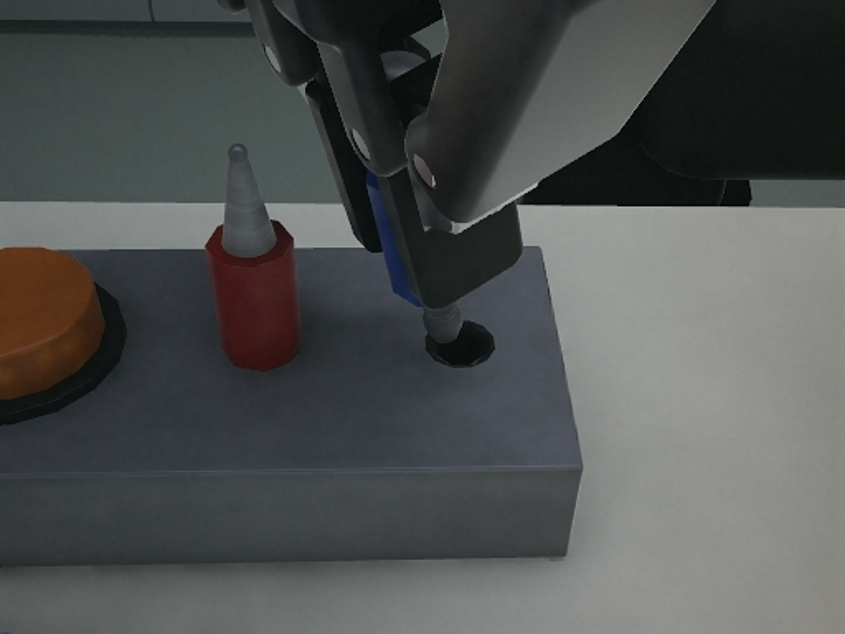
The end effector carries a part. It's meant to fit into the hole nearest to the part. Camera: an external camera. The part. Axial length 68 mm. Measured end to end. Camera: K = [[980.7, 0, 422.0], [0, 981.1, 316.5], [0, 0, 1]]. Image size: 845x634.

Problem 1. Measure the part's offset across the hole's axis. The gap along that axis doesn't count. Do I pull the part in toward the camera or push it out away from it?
Push it out away from the camera, 5 mm.
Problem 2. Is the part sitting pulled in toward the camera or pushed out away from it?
Pulled in toward the camera, 5 mm.
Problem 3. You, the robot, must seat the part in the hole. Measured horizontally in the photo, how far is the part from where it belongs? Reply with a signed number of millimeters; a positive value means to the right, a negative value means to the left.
-3 mm
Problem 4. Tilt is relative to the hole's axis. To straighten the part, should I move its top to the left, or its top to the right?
Top to the right
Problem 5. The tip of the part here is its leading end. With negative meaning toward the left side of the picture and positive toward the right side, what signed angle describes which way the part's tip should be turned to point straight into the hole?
-9°
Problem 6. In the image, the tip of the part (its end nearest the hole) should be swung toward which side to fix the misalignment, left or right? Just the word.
left
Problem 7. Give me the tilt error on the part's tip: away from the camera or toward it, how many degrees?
Away from the camera, 7°
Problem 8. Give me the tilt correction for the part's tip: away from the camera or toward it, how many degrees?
Toward the camera, 7°
